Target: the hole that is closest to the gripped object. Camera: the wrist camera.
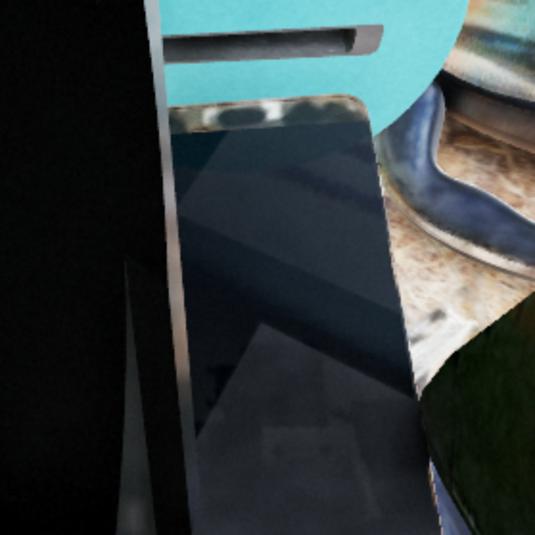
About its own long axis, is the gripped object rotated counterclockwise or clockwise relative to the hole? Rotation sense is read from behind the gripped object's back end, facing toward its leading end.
counterclockwise
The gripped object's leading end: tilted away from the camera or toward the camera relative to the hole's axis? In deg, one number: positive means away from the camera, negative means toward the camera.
-1
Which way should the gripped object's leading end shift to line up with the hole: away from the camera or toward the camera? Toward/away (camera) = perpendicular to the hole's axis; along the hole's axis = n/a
toward
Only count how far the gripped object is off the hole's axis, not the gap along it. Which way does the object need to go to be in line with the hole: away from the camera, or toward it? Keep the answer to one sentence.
It needs to go toward the camera.
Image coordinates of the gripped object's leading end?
[244, 107]
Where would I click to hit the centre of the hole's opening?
[238, 46]
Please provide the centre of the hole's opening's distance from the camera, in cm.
17.2 cm
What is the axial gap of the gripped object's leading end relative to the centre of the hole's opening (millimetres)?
21.5 mm
